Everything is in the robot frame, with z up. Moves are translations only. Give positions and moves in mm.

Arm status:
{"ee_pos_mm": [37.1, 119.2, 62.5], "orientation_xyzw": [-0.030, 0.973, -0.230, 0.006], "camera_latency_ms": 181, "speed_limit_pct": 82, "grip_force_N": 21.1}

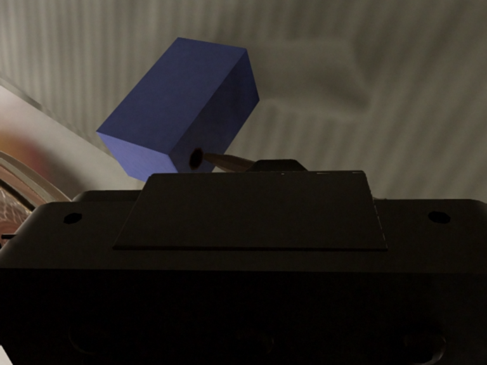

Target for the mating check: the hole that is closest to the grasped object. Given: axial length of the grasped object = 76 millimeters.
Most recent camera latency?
181 ms

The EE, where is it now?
[37.1, 119.2, 62.5]
